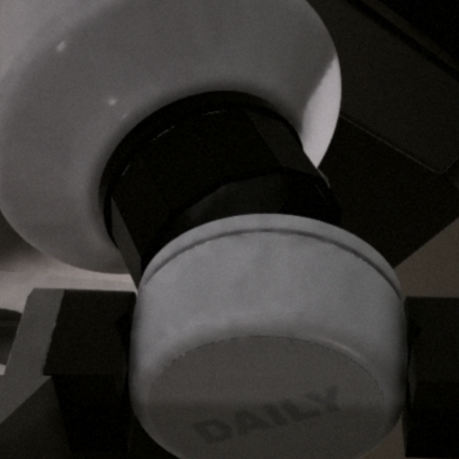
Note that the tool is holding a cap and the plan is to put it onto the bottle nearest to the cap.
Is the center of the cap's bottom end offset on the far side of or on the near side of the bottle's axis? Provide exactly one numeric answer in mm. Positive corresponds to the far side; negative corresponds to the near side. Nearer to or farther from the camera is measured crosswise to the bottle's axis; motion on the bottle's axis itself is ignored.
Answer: 2
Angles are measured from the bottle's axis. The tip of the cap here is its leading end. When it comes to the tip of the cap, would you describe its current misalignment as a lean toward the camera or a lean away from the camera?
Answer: Away
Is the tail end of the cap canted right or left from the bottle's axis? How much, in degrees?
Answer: 24° left
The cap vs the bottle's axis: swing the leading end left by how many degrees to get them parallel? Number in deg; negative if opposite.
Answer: 24
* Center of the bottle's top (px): (244, 254)
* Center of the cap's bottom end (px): (270, 308)
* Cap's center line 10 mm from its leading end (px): (268, 360)
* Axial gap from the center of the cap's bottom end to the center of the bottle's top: 10 mm
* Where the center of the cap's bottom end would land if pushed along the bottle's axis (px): (245, 264)
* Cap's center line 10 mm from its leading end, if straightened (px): (298, 356)
